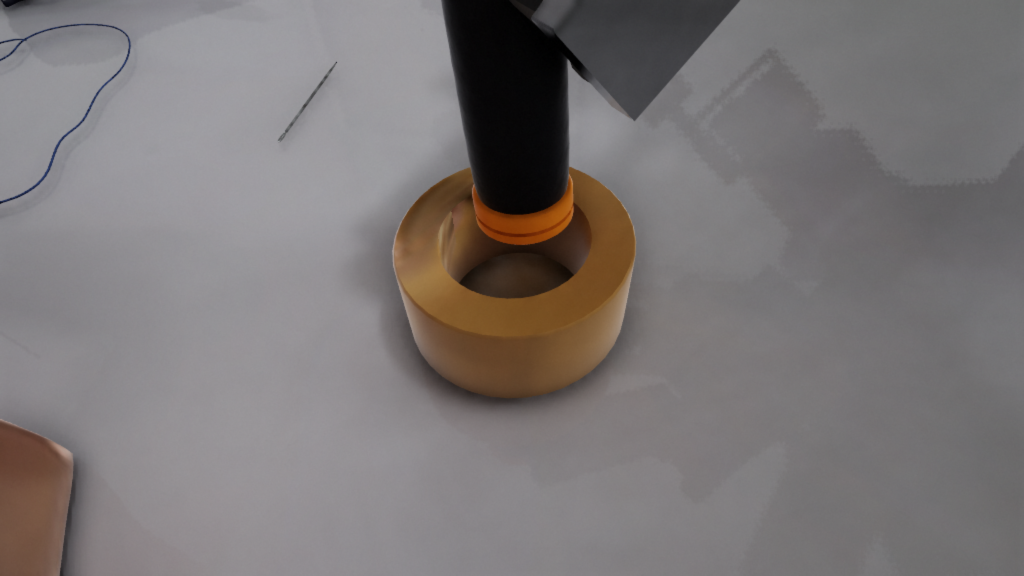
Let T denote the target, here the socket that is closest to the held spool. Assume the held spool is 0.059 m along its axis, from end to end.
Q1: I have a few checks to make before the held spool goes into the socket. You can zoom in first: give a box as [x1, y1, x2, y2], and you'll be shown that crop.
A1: [300, 0, 790, 490]
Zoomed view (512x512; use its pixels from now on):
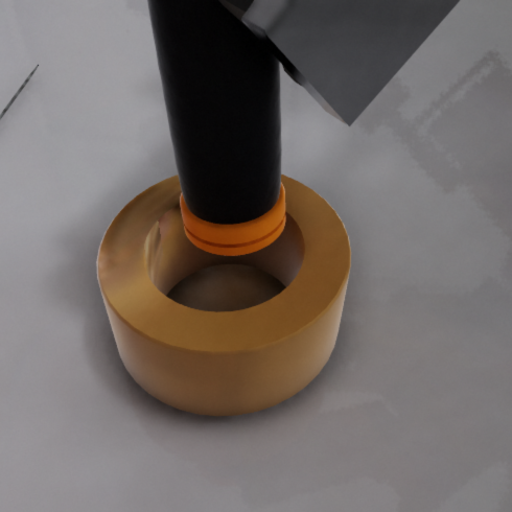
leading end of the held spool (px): (234, 222)
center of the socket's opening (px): (224, 247)
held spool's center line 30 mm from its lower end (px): (218, 56)
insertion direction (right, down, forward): [0.02, 0.62, 0.78]
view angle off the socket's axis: 43°
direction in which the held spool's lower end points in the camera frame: [0.09, 0.67, 0.73]
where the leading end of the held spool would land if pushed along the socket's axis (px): (234, 233)

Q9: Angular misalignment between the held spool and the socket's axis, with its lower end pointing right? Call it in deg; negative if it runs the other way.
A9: 4

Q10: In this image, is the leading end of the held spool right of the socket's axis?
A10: yes

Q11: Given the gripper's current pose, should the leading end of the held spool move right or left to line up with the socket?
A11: left

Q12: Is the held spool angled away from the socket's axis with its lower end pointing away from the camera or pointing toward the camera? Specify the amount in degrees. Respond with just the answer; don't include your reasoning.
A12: toward, 4°

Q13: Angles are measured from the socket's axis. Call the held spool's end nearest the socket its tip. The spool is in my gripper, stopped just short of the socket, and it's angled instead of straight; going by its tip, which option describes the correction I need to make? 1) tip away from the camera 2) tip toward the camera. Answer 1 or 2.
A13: 1

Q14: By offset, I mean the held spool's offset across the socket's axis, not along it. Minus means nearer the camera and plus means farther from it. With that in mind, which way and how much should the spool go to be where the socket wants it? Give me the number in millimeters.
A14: -3.4 mm

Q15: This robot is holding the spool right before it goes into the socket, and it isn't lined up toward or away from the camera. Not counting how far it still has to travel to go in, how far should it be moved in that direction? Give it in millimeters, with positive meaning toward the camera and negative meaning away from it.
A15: +3.4 mm
